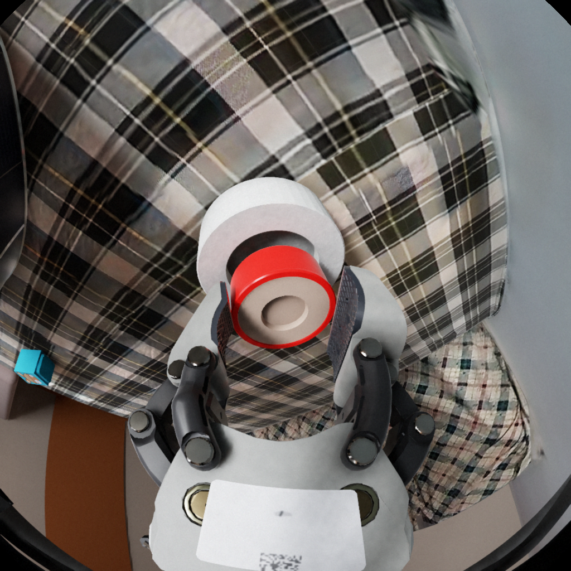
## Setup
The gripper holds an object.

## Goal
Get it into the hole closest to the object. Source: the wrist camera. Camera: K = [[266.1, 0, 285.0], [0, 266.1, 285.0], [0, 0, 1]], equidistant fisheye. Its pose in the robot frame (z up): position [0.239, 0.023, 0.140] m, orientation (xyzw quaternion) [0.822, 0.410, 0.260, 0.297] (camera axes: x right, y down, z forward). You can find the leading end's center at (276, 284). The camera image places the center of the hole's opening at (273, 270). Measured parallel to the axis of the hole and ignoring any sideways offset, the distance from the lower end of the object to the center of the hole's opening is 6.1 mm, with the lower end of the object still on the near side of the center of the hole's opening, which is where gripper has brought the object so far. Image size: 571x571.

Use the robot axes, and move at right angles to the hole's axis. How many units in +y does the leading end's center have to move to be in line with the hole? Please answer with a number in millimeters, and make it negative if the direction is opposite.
2
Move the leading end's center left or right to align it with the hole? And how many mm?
0 mm
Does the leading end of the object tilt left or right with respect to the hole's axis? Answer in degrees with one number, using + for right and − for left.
-1.3
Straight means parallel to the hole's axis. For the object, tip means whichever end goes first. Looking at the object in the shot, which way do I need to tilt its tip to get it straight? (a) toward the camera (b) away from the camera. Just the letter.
a
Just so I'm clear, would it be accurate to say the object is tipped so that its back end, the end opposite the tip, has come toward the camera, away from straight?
Yes
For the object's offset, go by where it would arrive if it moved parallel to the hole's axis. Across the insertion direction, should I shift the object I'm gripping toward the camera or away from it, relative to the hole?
I should shift it toward the camera.
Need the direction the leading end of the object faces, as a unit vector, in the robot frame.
[0.10, -0.07, -0.99]
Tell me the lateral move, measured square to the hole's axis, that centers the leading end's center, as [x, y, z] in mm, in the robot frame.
[-5.4, 2.3, 0.0]
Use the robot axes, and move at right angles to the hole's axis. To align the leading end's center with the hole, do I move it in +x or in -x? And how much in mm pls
5 mm -x
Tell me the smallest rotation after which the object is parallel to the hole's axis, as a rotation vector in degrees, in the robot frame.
[4, 6, 0]
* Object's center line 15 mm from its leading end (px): (281, 302)
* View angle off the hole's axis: 42.7°
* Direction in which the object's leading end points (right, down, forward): [-0.19, -0.61, 0.77]
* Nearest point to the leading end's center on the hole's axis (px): (275, 277)
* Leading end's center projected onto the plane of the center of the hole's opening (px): (275, 277)
